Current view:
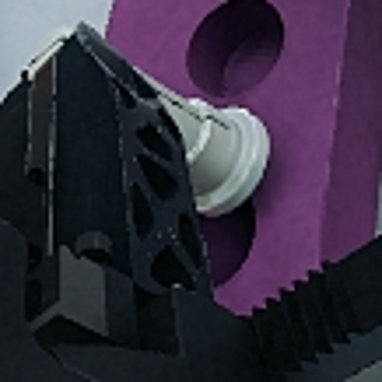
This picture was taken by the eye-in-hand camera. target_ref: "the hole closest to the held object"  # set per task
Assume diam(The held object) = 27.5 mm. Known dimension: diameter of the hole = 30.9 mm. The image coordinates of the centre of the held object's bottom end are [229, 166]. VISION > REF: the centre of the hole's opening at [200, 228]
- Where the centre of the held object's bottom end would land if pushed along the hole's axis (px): [235, 169]
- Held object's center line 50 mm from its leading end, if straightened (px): [104, 89]
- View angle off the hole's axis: 35.9°
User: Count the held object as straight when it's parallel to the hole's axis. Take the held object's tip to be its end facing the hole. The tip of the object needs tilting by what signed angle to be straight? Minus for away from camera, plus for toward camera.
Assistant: -15.5°
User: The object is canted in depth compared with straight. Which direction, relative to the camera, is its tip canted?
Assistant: Toward the camera
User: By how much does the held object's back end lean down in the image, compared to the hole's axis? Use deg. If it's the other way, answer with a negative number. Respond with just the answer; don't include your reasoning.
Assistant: -1.4
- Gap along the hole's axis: 3.0 mm
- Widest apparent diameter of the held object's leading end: 110 px
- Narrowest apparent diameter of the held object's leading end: 70 px
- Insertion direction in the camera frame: [0.64, 0.43, 0.64]
